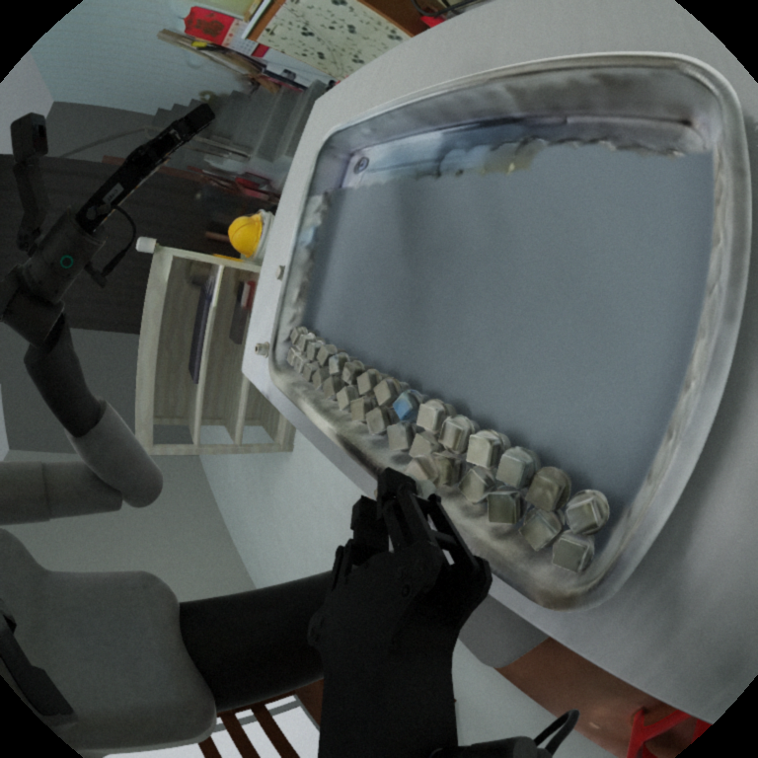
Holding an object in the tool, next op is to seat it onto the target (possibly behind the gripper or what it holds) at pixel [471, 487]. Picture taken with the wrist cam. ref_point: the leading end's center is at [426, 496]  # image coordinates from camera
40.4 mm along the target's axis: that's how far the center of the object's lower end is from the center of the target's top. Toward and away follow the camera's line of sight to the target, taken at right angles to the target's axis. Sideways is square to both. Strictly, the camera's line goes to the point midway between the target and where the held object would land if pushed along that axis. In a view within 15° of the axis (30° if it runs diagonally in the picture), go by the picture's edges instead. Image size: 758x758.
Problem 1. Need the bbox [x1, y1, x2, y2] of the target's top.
[455, 468, 488, 506]
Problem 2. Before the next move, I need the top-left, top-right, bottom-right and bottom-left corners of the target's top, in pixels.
[470, 468], [488, 487], [473, 506], [455, 487]
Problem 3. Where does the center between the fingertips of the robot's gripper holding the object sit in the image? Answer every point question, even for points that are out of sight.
[382, 487]
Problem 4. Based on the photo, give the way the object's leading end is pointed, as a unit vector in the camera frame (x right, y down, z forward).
[0.81, 0.19, 0.56]
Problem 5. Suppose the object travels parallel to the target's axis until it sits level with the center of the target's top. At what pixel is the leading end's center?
[466, 484]
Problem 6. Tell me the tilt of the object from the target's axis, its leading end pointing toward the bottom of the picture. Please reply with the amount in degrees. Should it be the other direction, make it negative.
9
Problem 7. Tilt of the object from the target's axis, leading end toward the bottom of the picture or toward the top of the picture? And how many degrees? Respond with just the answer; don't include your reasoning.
9 degrees down
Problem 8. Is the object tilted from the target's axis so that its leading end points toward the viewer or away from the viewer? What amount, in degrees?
2 degrees toward
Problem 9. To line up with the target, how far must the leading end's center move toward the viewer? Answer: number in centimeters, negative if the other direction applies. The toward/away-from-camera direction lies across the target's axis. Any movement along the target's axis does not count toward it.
0.34
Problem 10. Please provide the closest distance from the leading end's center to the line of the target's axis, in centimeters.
0.48
